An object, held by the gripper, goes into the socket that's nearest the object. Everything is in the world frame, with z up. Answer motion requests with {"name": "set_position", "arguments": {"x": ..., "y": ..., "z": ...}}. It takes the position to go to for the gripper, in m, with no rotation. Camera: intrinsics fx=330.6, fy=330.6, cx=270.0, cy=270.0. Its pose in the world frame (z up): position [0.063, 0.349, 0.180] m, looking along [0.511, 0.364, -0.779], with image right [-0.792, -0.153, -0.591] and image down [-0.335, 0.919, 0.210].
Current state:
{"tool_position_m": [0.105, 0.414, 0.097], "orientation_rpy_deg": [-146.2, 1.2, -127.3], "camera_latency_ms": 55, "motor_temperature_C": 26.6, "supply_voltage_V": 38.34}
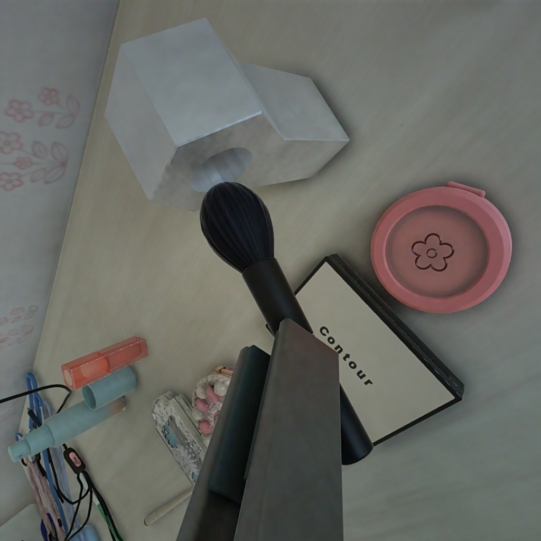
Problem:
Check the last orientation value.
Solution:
[-146.2, 1.2, -127.3]
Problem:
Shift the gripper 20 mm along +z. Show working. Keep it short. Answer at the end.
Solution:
Now at [0.105, 0.414, 0.097]
Move by [0.000, 0.000, 0.020]
x: 0.105 + 0.000 = 0.105
y: 0.414 + 0.000 = 0.414
z: 0.097 + 0.020 = 0.117
So: {"name": "set_position", "arguments": {"x": 0.105, "y": 0.414, "z": 0.117}}
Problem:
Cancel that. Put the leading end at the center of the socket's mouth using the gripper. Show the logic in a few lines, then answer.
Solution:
Now at [0.105, 0.414, 0.097]
Move by [0.000, -0.007, -0.001]
x: 0.105 + 0.000 = 0.105
y: 0.414 - 0.007 = 0.407
z: 0.097 - 0.001 = 0.096
So: {"name": "set_position", "arguments": {"x": 0.105, "y": 0.407, "z": 0.096}}
